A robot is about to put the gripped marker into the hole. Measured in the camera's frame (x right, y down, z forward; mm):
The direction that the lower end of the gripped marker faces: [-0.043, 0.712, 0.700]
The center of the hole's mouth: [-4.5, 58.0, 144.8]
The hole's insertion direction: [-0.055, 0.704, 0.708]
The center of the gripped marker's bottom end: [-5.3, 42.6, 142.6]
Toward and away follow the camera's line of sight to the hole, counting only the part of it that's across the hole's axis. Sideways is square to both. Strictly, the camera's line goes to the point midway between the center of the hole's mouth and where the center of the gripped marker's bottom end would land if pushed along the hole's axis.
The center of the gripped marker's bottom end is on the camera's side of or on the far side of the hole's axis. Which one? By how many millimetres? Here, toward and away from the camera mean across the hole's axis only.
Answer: far side, 9 mm
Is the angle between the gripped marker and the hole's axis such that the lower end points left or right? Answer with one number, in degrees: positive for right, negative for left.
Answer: 0.7
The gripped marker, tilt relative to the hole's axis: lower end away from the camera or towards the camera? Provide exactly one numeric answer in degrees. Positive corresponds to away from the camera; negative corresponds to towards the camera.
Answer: -0.6
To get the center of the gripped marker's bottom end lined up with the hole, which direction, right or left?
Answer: right
